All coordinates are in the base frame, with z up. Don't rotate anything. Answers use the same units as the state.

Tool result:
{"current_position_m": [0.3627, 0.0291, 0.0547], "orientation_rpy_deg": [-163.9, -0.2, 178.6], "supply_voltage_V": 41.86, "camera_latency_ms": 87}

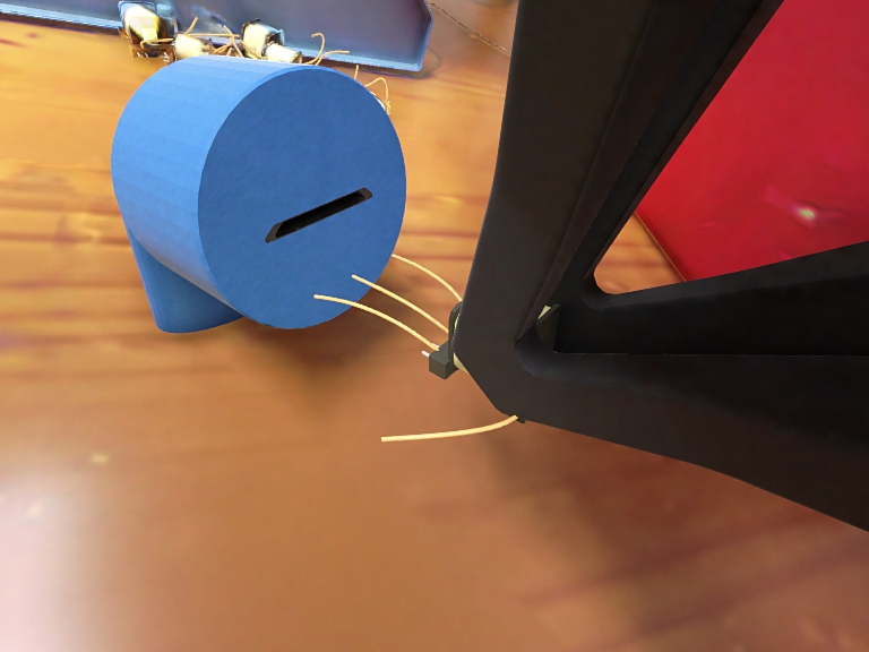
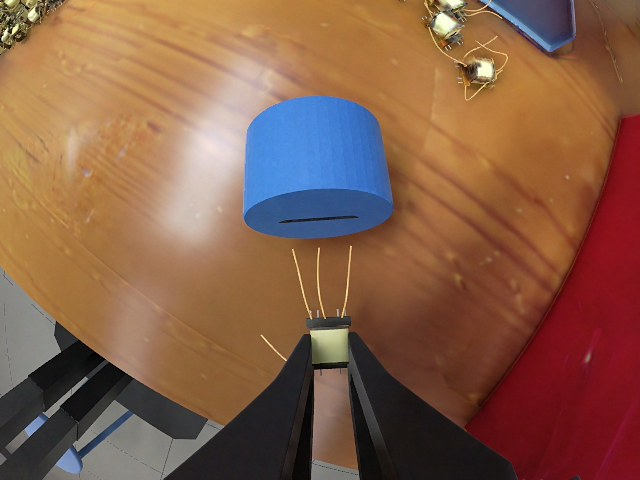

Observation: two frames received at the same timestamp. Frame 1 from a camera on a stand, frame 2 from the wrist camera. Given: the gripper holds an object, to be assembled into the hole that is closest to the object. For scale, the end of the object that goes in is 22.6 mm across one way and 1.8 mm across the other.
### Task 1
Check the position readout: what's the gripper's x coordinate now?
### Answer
0.3627
